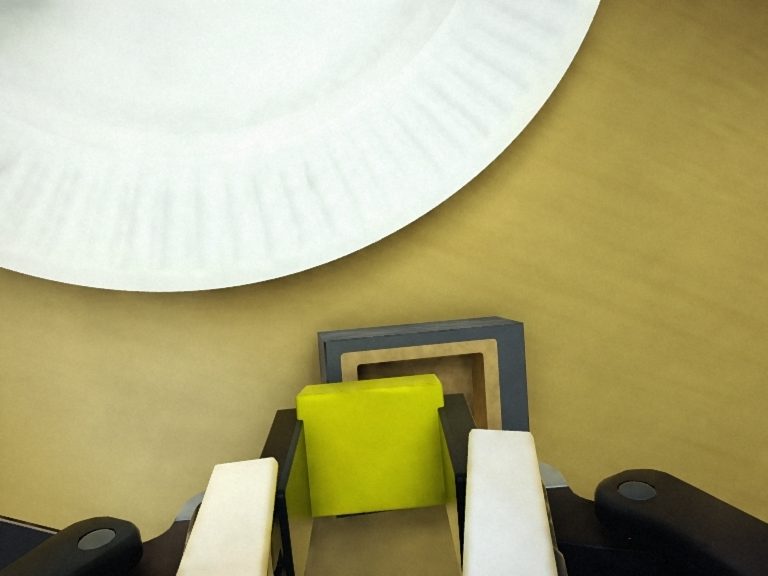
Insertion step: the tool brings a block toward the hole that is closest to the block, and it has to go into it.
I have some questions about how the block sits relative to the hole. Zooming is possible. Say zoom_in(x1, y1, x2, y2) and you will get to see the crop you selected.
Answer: zoom_in(140, 126, 590, 576)
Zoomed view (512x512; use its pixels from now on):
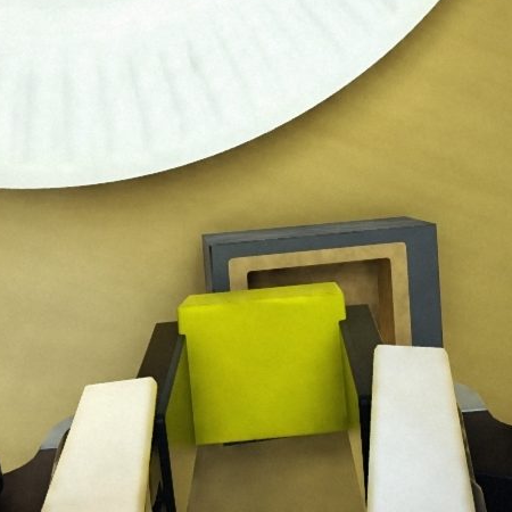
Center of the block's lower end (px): (267, 350)
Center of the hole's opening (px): (323, 324)
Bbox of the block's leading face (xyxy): [187, 281, 348, 419]
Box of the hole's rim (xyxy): [246, 257, 397, 394]
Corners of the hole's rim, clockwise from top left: (246, 271), (390, 257), (397, 375), (255, 394)
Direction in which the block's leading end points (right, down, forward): [0.00, 0.02, 1.00]
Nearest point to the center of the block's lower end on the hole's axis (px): (328, 329)
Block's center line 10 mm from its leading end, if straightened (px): (276, 363)
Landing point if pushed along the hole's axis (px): (264, 345)
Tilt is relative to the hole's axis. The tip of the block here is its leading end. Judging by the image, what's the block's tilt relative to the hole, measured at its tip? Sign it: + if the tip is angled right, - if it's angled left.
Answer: 10°
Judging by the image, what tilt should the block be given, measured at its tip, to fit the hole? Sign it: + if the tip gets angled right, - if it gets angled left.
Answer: -10°
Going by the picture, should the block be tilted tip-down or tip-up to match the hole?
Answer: tip-up
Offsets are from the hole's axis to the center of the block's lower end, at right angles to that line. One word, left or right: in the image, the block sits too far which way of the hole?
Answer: left
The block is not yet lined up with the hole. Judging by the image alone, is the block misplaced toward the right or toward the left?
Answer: Toward the left
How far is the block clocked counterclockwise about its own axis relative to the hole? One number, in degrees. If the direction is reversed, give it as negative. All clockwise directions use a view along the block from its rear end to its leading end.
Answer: 1
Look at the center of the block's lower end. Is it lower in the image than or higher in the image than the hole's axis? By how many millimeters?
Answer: 4 mm lower
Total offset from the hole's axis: 14 mm
